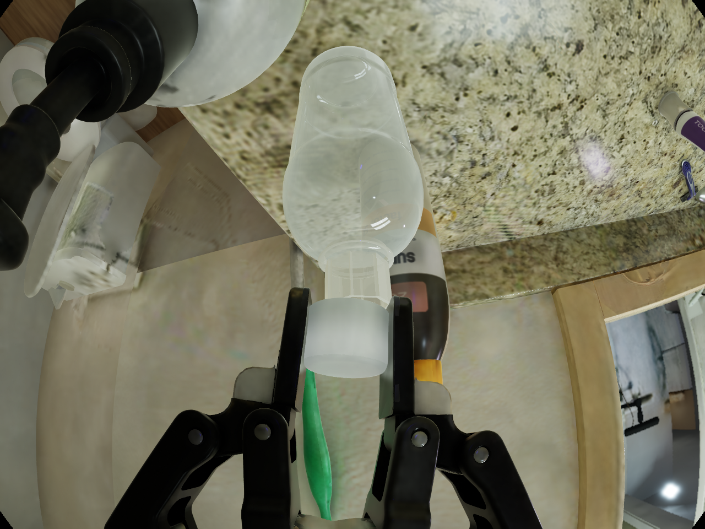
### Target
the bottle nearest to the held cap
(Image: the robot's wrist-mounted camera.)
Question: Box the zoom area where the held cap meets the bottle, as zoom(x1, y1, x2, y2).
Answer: zoom(260, 250, 420, 410)
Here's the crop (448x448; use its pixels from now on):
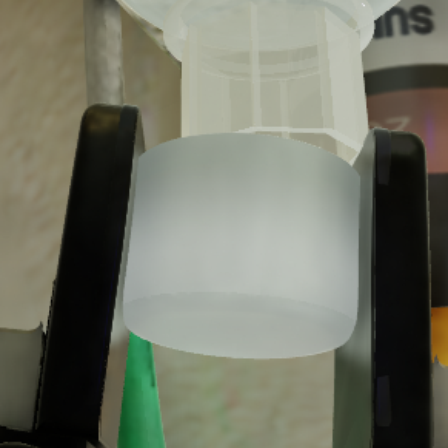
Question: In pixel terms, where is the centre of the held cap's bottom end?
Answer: [246, 186]
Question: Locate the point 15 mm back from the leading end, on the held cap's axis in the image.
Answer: [238, 302]
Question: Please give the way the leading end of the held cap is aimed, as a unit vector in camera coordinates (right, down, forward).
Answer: [0.05, -0.83, 0.56]
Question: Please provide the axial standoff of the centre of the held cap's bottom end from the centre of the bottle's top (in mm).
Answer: 3 mm
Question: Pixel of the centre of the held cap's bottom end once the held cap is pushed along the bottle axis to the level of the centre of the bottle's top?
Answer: [245, 166]
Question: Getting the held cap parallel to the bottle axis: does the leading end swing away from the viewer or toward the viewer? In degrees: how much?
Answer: toward, 6°
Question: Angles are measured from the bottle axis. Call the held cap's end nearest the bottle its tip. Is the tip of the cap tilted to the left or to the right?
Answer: The tip is tilted to the right.
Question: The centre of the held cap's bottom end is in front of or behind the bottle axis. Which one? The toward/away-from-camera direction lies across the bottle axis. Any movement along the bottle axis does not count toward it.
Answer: behind
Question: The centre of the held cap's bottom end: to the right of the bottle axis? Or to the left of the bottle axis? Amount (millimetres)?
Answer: left, 4 mm
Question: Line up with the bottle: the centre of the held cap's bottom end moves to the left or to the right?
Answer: right
